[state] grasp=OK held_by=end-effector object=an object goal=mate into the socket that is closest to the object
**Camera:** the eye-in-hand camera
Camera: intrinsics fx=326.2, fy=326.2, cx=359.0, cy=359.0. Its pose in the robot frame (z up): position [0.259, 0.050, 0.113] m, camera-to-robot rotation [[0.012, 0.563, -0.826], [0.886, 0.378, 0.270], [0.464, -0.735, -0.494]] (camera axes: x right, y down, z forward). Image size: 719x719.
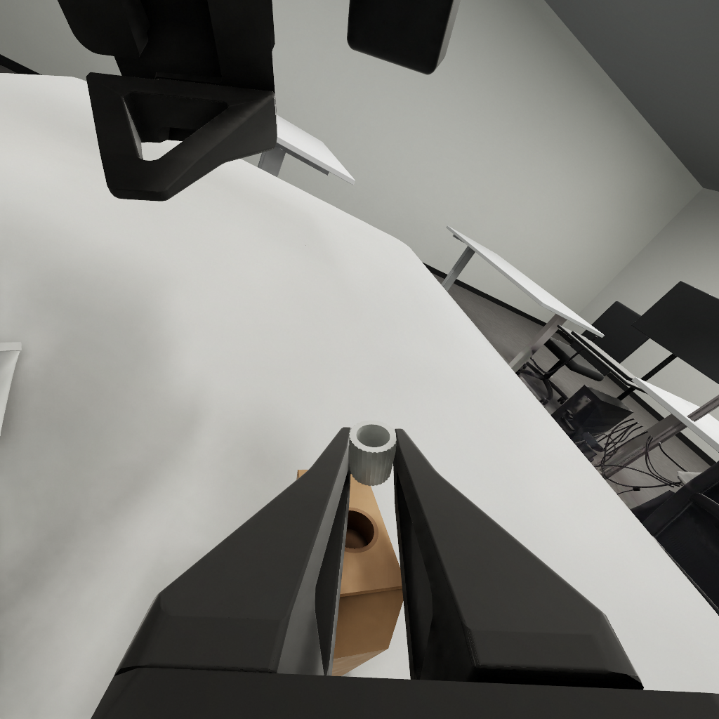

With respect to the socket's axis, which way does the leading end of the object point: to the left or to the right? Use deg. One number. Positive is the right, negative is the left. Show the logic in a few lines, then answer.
Leading end at (370, 470)
10 mm back along its center line: (372, 449)
If it were straight, that would be at (375, 447)
The difference has a component of 2.9 px to the left
At about 2.99 px/mm, that's 2.9 / 2.99 = 1.0 mm
Its rear end leans asin(1.0 / 10) = 6° that way, so its leading end points to the right
Final answer: 6
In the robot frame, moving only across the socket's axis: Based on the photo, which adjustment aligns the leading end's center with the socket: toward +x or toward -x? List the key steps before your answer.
Move to the right ≈ -2.1 mm, along [0.21, 0.92, 0.35]
Move further from the camera ≈ -3.5 mm, along [-0.95, 0.27, -0.15]
x: -2.1 × 0.21 + -3.5 × -0.95 = 2.9 mm
Final answer: +x
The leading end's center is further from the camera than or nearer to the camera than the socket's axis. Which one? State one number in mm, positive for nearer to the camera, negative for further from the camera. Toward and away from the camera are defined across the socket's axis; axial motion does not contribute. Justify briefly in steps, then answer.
Leading end at (370, 470), socket at (352, 528)
Gap along the axis ≈ 23.9 mm
Pushed straight in, it lands at (359, 522)
Its miss has a component of 7.7 px further from the camera
Scale that way ≈ 2.2 px/mm
Offset = 7.7 / 2.2 = 3.5 mm
Final answer: -3.5
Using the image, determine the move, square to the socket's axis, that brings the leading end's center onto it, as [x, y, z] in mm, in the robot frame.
[2.9, -2.9, -0.2]
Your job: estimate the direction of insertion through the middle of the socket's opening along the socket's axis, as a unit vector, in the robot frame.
[0.23, 0.30, -0.93]
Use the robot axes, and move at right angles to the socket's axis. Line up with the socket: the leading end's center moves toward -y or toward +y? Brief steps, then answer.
Move to the right ≈ -2.1 mm, along [0.21, 0.92, 0.35]
Move further from the camera ≈ -3.5 mm, along [-0.95, 0.27, -0.15]
y: -2.1 × 0.92 + -3.5 × 0.27 = -2.9 mm
Final answer: -y
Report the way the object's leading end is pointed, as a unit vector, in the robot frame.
[0.11, 0.42, -0.90]
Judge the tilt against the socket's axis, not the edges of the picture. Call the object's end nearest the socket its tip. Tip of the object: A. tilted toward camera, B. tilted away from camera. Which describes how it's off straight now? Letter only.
B
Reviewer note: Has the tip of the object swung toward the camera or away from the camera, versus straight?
The tip has swung 9° away from the camera.
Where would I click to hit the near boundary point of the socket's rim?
(347, 547)
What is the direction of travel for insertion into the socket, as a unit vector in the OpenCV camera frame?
[-0.16, 0.92, 0.35]
